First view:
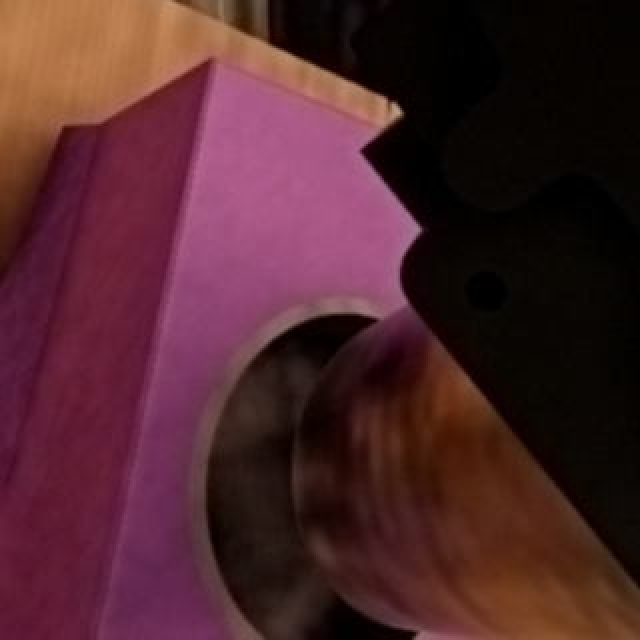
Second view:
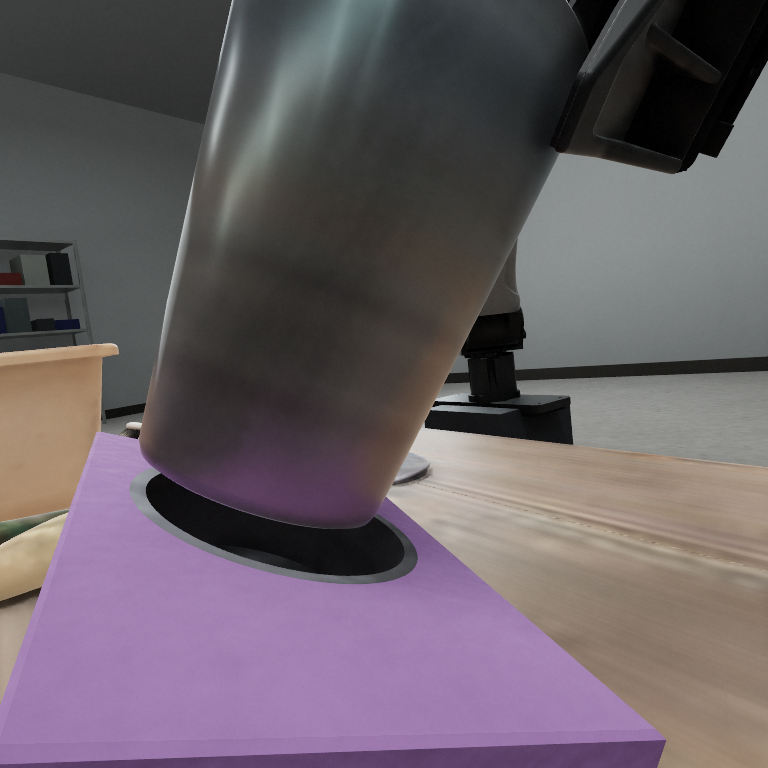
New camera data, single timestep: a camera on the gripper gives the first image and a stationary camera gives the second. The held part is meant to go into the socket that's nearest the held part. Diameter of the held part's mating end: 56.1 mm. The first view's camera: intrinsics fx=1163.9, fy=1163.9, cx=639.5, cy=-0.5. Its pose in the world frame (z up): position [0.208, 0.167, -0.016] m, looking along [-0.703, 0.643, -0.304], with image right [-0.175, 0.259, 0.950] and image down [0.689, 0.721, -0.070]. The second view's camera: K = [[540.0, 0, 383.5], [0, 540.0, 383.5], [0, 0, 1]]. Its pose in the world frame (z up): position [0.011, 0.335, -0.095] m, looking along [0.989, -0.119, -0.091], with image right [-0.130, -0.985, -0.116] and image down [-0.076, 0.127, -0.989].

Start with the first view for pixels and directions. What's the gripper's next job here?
Swing the held part's rear end 3.2° farther from the camera, pivoting on its leading end. Shift the held part 7.7 mm closer to the camera. Then push it straight in.

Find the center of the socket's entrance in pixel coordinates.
(354, 479)

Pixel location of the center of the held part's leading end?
(412, 466)

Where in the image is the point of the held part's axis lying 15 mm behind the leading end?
(465, 454)

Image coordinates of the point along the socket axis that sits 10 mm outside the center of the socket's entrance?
(391, 471)

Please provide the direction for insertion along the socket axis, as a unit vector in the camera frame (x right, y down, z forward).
[-0.76, 0.36, 0.54]

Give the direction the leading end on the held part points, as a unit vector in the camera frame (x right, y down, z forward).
[-0.72, 0.37, 0.58]

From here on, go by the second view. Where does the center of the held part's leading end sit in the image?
(259, 483)

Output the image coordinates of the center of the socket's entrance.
(281, 512)

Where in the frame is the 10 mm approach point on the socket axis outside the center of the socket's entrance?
(294, 470)

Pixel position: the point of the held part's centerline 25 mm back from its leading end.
(299, 373)

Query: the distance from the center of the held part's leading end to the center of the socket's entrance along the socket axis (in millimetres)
6.3

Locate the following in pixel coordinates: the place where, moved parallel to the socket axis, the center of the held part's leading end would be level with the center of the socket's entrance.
(251, 511)

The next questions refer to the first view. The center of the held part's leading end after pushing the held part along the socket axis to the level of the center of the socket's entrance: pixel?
(389, 471)

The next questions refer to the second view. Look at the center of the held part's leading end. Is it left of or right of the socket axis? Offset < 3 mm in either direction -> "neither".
left

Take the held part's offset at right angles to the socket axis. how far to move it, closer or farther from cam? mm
farther, 4.4 mm
